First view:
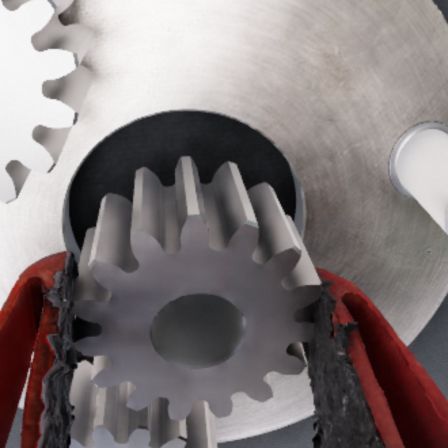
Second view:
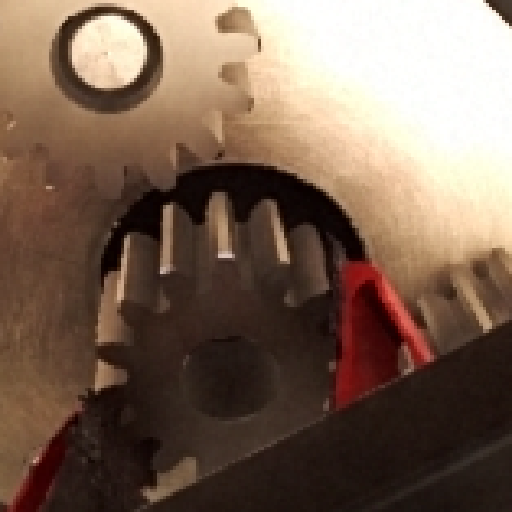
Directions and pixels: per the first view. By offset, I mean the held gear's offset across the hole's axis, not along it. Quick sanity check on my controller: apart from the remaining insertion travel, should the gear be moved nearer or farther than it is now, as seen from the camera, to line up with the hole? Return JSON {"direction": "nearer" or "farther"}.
{"direction": "nearer"}

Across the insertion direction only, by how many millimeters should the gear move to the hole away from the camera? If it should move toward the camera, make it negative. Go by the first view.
-3 mm

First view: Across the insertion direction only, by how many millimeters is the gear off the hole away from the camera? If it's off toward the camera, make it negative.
+3 mm
